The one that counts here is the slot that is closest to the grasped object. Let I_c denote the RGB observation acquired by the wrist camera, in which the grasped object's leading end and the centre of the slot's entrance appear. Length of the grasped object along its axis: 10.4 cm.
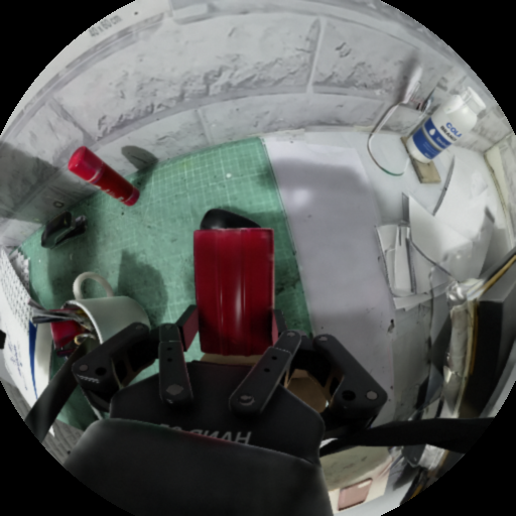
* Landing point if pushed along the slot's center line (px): (237, 363)
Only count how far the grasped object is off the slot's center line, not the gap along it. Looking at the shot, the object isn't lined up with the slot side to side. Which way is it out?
Left
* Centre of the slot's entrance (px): (253, 364)
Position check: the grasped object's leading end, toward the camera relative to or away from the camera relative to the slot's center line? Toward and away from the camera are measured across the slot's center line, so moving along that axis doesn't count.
Away
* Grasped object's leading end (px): (236, 355)
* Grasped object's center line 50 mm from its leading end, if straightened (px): (233, 297)
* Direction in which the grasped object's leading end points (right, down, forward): [0.01, 1.00, 0.05]
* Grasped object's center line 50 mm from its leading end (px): (233, 299)
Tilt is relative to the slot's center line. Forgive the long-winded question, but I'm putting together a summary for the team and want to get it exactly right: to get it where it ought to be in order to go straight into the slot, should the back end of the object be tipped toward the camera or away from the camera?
Away
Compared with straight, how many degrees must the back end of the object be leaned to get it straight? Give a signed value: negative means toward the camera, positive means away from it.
+9°
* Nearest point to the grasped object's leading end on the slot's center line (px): (253, 356)
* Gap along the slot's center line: 8 mm
